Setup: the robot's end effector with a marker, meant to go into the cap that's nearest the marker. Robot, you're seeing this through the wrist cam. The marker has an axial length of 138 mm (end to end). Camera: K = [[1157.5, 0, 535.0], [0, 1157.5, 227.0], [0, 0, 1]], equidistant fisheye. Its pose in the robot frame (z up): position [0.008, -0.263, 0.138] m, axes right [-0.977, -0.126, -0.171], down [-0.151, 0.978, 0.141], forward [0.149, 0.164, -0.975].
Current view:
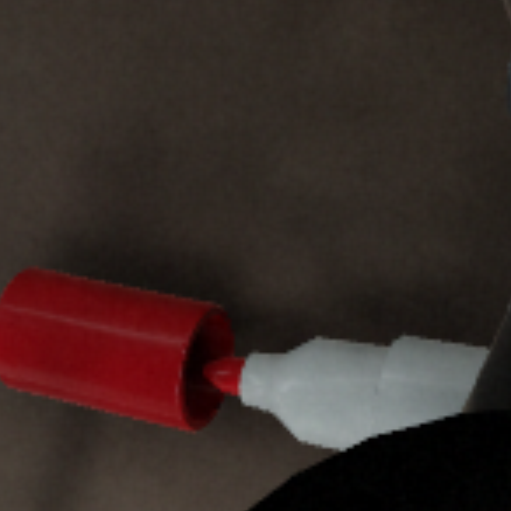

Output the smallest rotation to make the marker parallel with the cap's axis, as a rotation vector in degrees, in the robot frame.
[0, 1, -1]
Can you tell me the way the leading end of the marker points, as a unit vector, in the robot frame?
[1.00, 0.02, 0.01]
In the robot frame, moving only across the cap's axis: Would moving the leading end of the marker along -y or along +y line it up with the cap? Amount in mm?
+y, 1.0 mm
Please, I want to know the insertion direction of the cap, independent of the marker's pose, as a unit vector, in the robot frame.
[1.00, 0.00, 0.00]
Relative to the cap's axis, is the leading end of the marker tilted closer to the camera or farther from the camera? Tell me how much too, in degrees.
0 degrees
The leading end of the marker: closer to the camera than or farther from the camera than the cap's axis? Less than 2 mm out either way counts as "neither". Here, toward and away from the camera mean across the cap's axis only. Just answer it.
closer
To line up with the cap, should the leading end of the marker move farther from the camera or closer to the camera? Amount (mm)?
farther, 3.6 mm
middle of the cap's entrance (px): [208, 368]
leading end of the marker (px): [206, 370]
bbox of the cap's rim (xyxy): [184, 315, 230, 421]
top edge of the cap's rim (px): [218, 315]
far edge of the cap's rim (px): [227, 372]
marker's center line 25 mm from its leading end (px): [397, 404]
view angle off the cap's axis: 67 degrees
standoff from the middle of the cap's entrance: 1.3 mm
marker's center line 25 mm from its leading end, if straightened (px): [396, 408]
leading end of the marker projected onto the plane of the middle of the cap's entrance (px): [196, 368]
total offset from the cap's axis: 3.7 mm
